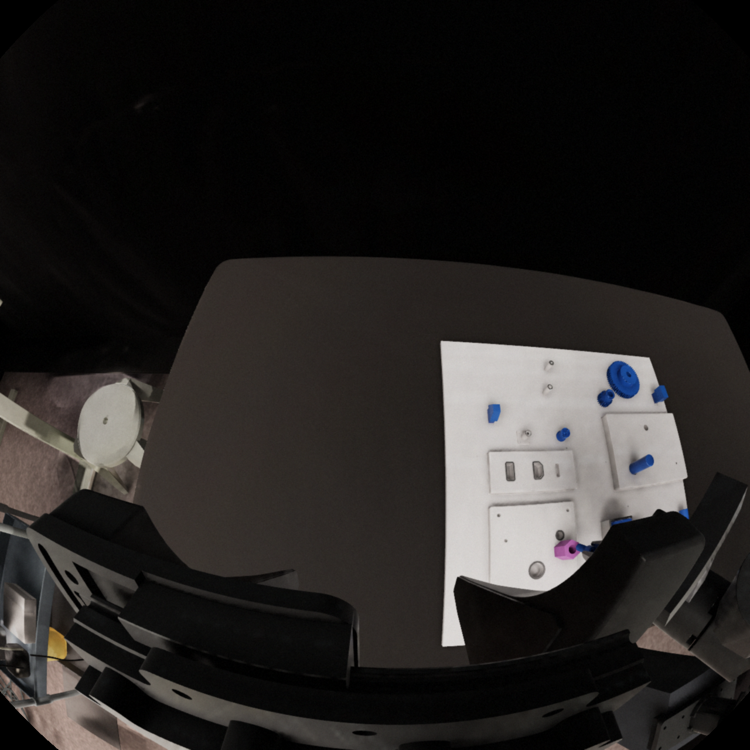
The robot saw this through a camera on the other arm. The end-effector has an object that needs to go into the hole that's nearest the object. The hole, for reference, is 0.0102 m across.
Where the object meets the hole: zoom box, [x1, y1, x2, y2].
[530, 500, 630, 600]
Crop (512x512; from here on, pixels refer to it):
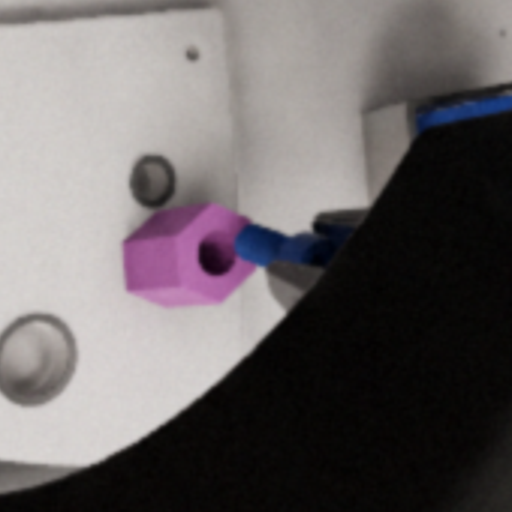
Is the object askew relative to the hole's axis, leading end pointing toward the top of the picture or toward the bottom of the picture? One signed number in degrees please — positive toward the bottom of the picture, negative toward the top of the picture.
-16
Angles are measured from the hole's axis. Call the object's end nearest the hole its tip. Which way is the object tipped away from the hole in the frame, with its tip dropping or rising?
rising
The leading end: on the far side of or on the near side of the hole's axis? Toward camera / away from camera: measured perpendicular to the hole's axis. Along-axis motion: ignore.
far side
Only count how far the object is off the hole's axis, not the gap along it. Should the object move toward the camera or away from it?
toward
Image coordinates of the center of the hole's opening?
(217, 253)
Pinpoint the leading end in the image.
(248, 241)
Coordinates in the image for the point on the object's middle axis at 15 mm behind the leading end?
(285, 255)
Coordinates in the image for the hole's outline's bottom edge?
(218, 276)
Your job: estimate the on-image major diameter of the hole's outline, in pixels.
47
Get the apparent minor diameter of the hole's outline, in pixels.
39
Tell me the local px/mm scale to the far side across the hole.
3.9
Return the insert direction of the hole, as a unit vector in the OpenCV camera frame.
[0.00, 0.50, 0.86]
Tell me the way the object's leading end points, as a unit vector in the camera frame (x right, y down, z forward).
[0.02, 0.24, 0.97]
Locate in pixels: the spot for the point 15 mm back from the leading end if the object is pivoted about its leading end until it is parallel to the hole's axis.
(286, 235)
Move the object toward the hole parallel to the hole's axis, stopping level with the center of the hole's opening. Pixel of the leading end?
(241, 242)
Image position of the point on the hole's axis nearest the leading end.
(224, 252)
